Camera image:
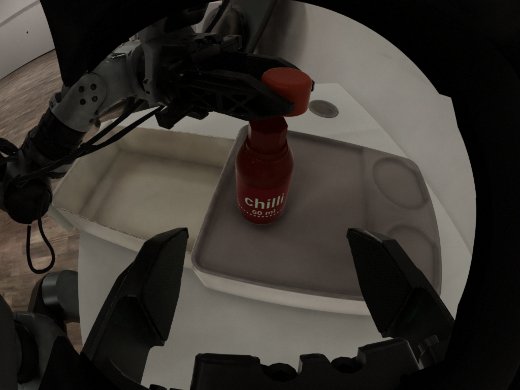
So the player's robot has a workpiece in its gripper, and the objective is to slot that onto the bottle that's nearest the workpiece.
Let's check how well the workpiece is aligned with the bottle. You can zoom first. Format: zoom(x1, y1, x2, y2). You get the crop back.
zoom(230, 50, 340, 160)
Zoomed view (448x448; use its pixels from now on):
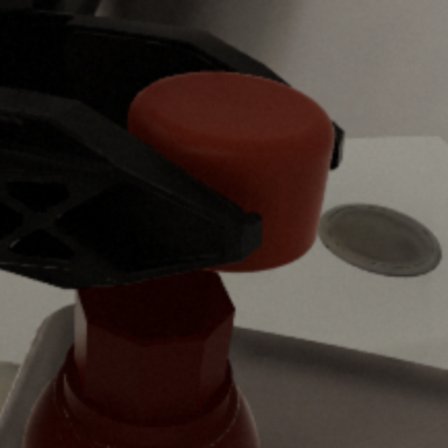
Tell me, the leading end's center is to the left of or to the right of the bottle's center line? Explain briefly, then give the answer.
Leading end at (220, 219), bottle at (156, 297)
Gap along the axis ≈ 8.9 mm
Pushed straight on, it lands at (214, 265)
Its miss has a component of 54.9 px to the right
Scale that way ≈ 6.31 px/mm
Offset = 54.9 / 6.31 = 8.7 mm
=> Right
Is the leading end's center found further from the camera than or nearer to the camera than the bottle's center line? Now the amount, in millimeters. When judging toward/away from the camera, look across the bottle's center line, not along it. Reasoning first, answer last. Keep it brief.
Leading end at (220, 219), bottle at (156, 297)
Gap along the axis ≈ 8.9 mm
Pushed straight on, it lands at (214, 265)
Its miss has a component of 38.4 px further from the camera
Scale that way ≈ 3.63 px/mm
Offset = 38.4 / 3.63 = 10.6 mm
=> 10.6 mm further
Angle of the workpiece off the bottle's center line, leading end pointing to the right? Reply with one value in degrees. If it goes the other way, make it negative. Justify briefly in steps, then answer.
Leading end at (220, 219)
20 mm back along its center line: (233, 106)
If it were straight, that would be at (235, 108)
The difference has a component of 2.1 px to the left
At about 6.92 px/mm, that's 2.1 / 6.92 = 0.3 mm
Its tail end leans asin(0.3 / 20) = 1° that way, so its leading end points to the right
=> 1
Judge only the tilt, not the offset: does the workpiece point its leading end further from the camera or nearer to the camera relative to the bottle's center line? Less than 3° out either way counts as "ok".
ok
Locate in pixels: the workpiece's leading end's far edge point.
(223, 175)
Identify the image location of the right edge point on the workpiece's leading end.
(316, 231)
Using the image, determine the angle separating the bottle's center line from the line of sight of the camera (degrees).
53
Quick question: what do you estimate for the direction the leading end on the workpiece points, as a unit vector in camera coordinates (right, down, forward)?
[-0.03, 0.59, 0.80]
